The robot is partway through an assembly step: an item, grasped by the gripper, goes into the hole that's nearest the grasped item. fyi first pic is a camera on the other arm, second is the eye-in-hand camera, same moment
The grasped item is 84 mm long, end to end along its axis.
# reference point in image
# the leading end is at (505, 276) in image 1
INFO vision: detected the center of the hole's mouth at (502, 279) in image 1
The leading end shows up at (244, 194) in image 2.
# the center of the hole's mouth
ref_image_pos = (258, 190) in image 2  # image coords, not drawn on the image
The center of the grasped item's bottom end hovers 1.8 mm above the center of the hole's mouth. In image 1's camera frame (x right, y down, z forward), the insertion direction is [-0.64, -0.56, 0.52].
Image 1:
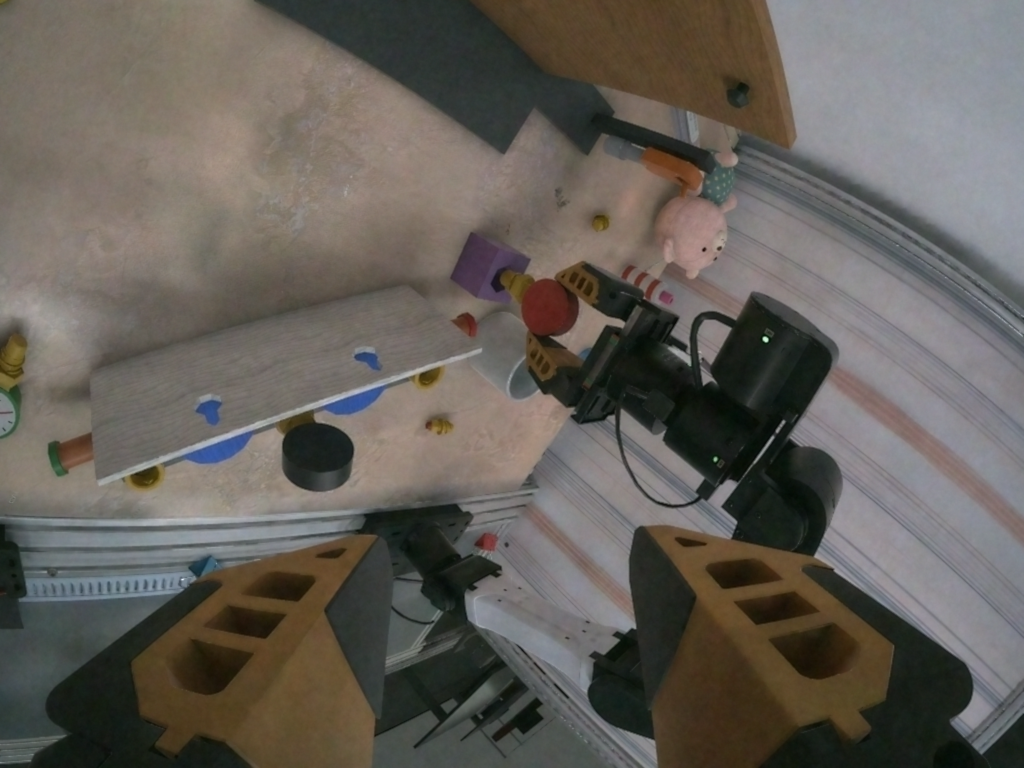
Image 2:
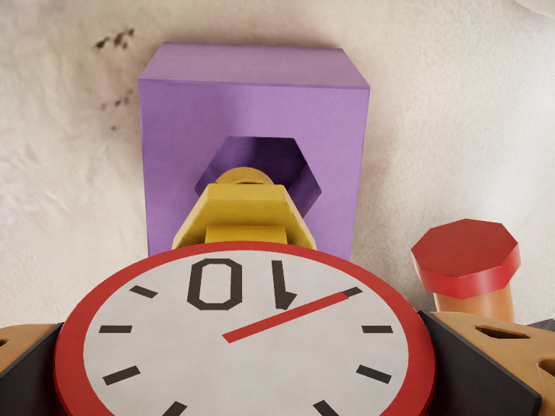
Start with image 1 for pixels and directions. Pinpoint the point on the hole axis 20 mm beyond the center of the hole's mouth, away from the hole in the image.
(517, 288)
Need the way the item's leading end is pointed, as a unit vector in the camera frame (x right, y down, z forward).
[-0.64, -0.57, 0.51]
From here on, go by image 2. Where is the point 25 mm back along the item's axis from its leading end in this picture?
(244, 248)
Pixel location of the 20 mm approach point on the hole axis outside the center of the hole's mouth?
(260, 231)
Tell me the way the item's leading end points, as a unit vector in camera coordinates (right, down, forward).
[-0.06, -0.44, 0.90]
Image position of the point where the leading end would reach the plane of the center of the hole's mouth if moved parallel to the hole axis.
(244, 190)
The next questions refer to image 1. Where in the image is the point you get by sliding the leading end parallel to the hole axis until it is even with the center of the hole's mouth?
(504, 275)
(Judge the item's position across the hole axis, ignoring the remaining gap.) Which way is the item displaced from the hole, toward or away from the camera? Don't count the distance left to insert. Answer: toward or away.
toward
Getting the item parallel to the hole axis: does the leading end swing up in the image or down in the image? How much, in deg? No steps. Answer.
1° down
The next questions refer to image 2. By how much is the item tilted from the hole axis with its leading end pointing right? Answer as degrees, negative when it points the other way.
-1
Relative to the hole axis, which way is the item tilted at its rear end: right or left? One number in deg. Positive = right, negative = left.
1
